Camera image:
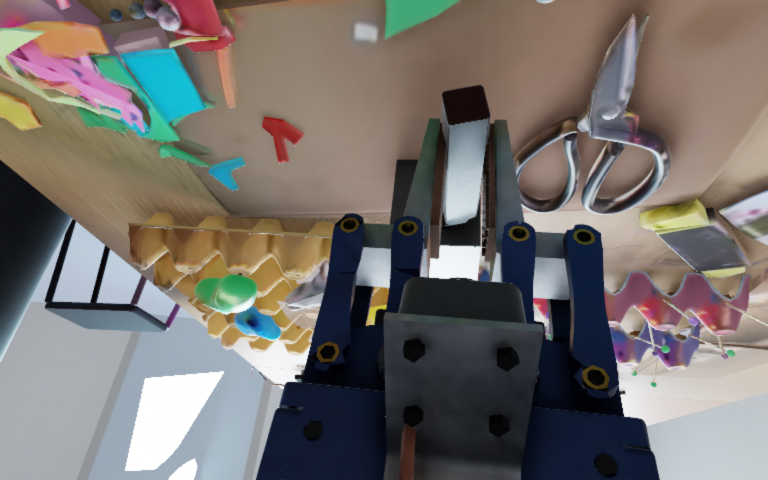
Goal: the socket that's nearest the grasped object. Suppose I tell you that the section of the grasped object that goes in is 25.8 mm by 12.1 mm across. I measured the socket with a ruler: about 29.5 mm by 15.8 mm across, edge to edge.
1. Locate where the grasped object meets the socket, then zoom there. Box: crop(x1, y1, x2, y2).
crop(320, 50, 550, 280)
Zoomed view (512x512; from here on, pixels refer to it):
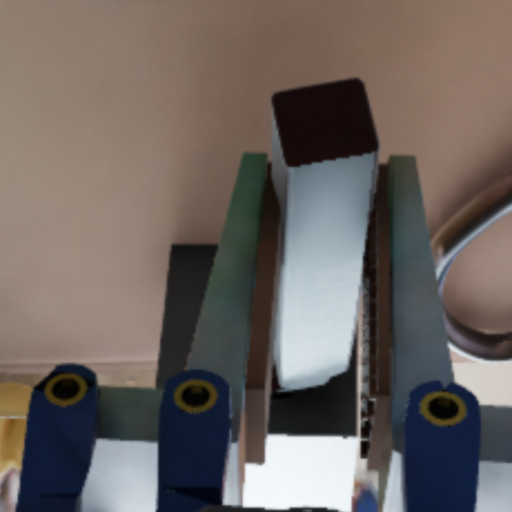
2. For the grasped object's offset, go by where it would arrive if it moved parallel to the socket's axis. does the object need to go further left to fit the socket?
yes
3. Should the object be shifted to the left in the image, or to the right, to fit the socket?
It should be shifted to the left.
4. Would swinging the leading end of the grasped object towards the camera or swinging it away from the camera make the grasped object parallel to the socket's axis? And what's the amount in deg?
Towards, 17°
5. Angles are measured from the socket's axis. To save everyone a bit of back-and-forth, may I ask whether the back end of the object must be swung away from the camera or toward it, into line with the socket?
Away
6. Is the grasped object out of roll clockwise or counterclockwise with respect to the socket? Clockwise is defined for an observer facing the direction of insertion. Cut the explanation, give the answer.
Counterclockwise
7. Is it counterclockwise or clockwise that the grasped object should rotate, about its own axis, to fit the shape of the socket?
Clockwise
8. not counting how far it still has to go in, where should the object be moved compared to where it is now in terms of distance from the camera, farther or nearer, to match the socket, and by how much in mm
farther, 2 mm
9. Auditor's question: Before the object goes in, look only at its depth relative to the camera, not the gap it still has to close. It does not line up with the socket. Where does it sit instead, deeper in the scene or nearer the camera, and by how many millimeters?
Nearer the camera, 2 mm
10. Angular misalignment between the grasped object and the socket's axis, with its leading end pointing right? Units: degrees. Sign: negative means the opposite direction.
0
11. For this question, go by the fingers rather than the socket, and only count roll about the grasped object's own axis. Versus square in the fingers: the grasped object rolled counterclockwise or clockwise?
Counterclockwise
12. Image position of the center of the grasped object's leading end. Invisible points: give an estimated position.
(295, 369)
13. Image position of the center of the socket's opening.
(239, 373)
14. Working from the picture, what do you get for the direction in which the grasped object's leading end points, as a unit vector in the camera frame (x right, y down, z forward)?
[0.13, 0.23, 0.96]
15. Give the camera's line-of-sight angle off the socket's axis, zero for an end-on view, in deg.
33°
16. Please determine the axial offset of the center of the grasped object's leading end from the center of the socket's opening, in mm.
3 mm
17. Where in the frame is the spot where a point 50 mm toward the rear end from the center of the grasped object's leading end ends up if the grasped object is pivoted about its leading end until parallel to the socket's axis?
(295, 250)
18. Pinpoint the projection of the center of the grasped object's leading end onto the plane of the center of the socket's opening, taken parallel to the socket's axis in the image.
(295, 375)
